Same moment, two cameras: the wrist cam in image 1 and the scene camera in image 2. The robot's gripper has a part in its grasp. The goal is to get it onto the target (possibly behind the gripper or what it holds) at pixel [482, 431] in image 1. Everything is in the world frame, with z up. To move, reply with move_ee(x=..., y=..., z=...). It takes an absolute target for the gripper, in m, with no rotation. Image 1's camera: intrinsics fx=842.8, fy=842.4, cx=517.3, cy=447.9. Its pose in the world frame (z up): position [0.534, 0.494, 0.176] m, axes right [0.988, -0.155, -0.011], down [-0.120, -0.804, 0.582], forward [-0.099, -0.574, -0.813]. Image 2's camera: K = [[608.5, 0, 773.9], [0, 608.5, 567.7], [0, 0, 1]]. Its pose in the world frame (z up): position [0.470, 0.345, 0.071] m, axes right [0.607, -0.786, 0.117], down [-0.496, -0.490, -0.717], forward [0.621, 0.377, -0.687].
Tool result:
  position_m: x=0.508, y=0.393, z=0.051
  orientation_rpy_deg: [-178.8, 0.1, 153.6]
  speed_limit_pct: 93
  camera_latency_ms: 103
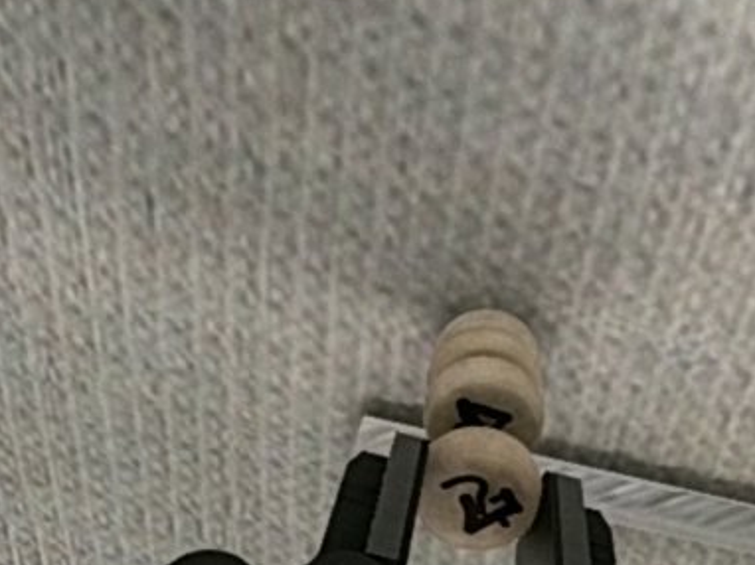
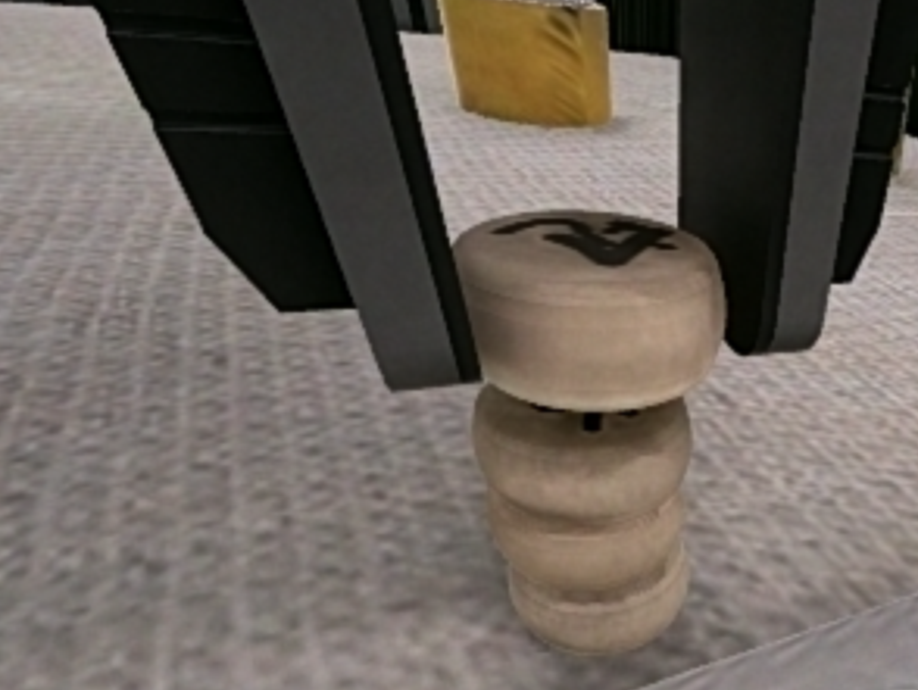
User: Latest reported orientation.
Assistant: [-178.8, 0.1, 153.6]
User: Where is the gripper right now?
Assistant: x=0.508, y=0.393, z=0.051
